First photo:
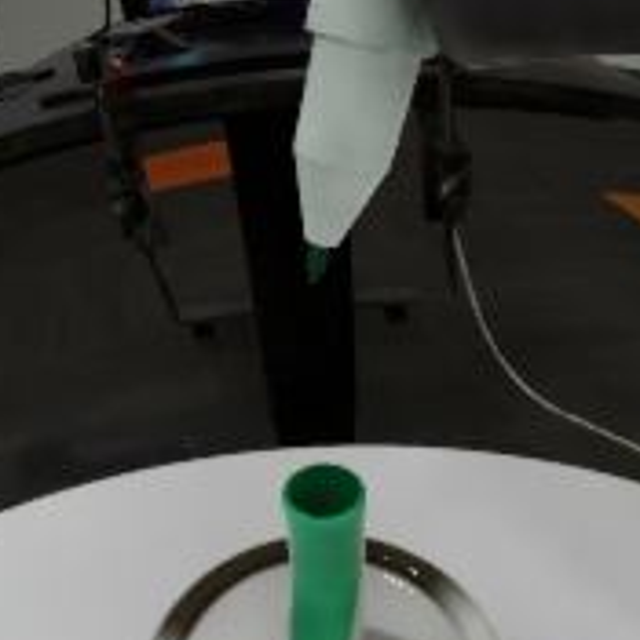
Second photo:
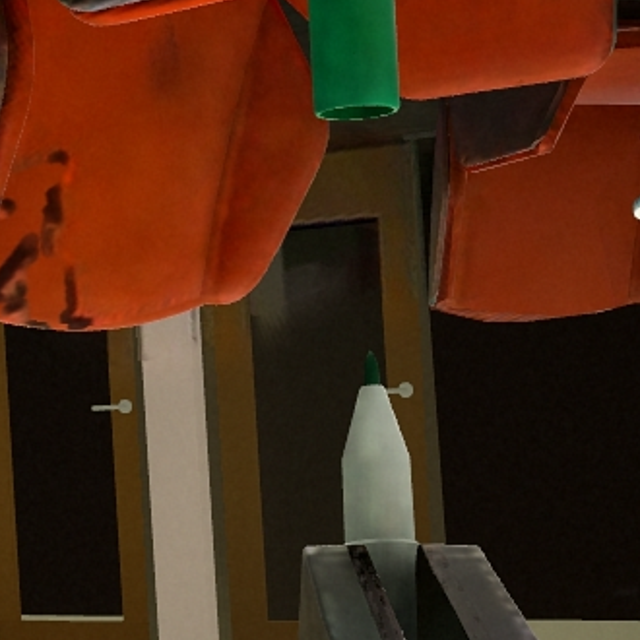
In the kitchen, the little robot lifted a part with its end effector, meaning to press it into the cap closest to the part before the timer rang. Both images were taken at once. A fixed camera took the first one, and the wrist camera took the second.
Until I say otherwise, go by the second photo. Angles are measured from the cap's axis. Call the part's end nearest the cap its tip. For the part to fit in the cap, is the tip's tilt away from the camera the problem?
Yes
